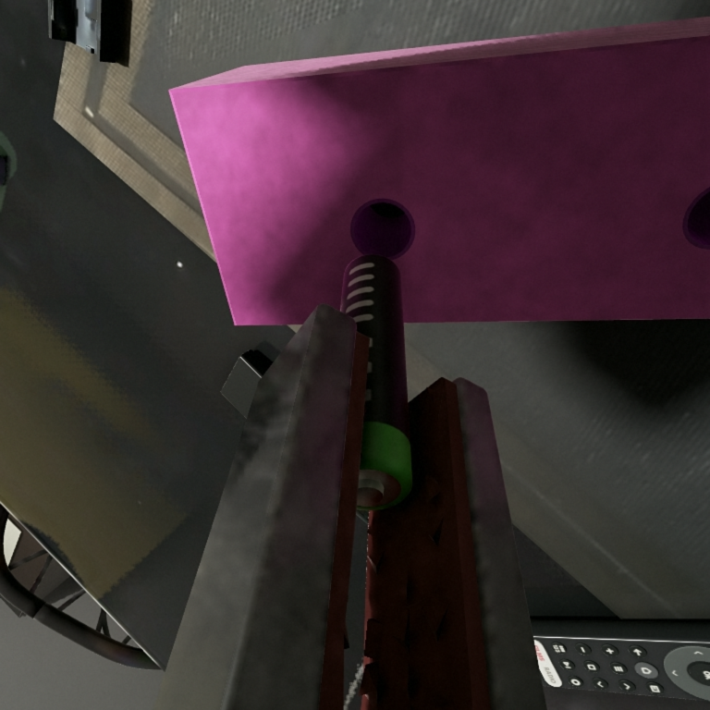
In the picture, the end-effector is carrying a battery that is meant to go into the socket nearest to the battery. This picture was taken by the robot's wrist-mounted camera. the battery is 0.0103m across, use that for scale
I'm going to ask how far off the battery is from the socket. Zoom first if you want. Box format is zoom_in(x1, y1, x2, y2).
zoom_in(190, 70, 510, 390)
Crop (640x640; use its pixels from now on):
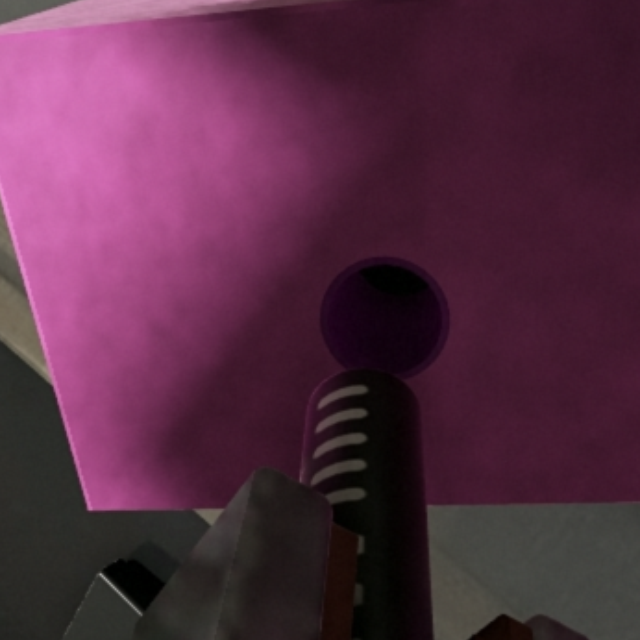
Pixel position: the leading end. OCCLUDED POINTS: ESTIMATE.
(363, 414)
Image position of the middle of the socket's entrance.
(384, 321)
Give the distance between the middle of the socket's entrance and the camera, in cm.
11.4 cm
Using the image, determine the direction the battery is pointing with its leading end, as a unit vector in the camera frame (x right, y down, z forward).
[0.04, -0.67, 0.74]
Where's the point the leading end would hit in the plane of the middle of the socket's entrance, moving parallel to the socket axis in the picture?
(388, 304)
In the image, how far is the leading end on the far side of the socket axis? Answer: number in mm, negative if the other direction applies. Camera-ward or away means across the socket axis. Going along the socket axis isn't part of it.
-2.1
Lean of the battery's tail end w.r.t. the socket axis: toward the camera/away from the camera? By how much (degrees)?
Away, 6°
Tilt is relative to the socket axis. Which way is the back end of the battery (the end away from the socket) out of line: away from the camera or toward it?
Away from the camera
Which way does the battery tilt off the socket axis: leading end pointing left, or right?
Left
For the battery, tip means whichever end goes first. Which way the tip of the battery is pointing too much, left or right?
It points too much to the left.
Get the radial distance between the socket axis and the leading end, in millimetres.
2.1 mm
